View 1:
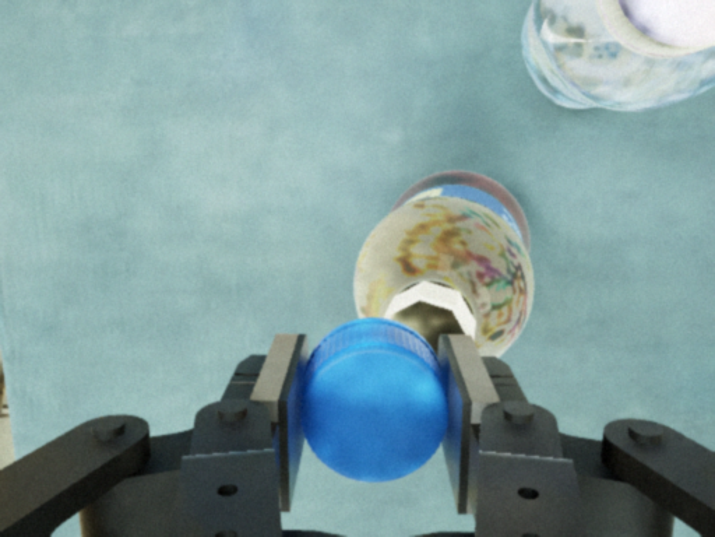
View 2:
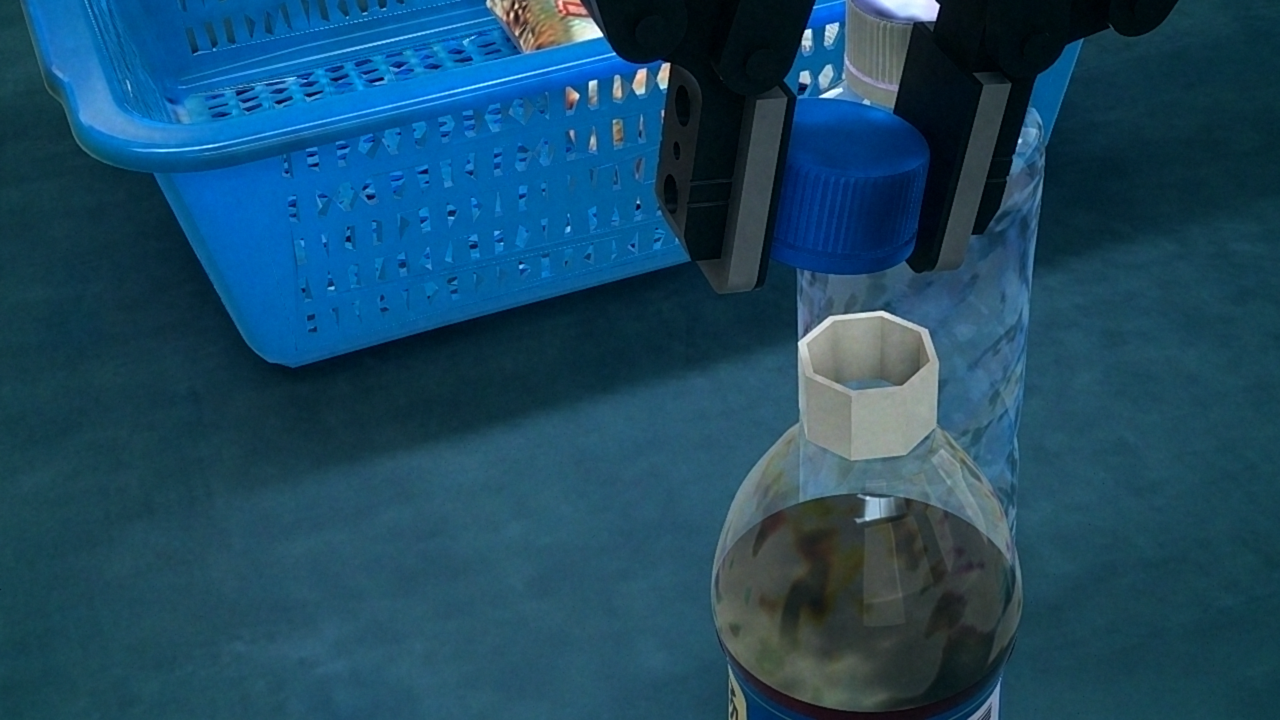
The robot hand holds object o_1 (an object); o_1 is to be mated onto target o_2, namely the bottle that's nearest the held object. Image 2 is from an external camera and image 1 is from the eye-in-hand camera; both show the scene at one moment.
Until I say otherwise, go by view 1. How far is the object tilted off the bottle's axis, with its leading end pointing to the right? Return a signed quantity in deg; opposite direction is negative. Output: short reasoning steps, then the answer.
Leading end at x=372, y=383
10 mm back along its center line: x=373, y=401
If it were straight, that would be at x=364, y=402
The difference has a component of 8.3 px to the right
At about 4.83 px/mm, that's 8.3 / 4.83 = 1.7 mm
Its tail end leans asin(1.7 / 10) = 10° that way, so its leading end points to the left
So: -10
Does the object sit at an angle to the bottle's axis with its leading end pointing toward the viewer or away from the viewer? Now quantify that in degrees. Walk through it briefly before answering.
Leading end at x=372, y=383
10 mm back along its center line: x=373, y=401
If it were straight, that would be at x=364, y=402
The difference has a component of 4.0 px toward the viewer
At about 4.4 px/mm, that's 4.0 / 4.4 = 0.9 mm
Its tail end leans asin(0.9 / 10) = 5° that way, so its leading end points away from the viewer
So: 5° away
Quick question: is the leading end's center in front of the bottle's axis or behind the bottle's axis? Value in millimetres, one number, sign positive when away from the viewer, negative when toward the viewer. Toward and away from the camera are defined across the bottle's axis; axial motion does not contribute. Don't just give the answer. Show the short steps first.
View 1: leading end at x=372, y=383, bottle at x=424, y=342
View 2: leading end at x=823, y=229, bottle at x=867, y=352
Let g be the gap along the axis, d the offset away from view 1's camera, and s the offset to the right in view 1
s ≈ -7.9 mm
In view 1 it looks 12.2 mm out along the axis: 0.34 g + 0.94 d + 0.06 s = 12.2
In view 2 it looks 20.4 mm out along the axis: 0.79 g - 0.61 d + 0.07 s = 20.4
Solving: g = 28.9 mm, d = 3.0 mm
So: +3.0
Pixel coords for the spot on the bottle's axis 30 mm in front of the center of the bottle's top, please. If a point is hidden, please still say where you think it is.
x=410, y=386
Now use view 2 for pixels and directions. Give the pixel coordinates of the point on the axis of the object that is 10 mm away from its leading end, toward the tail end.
x=833, y=176
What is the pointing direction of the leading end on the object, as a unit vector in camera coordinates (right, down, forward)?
[-0.11, 0.84, 0.53]
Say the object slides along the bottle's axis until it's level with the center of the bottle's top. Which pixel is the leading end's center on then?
x=824, y=365
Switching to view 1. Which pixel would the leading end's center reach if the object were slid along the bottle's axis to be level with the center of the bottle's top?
x=391, y=341
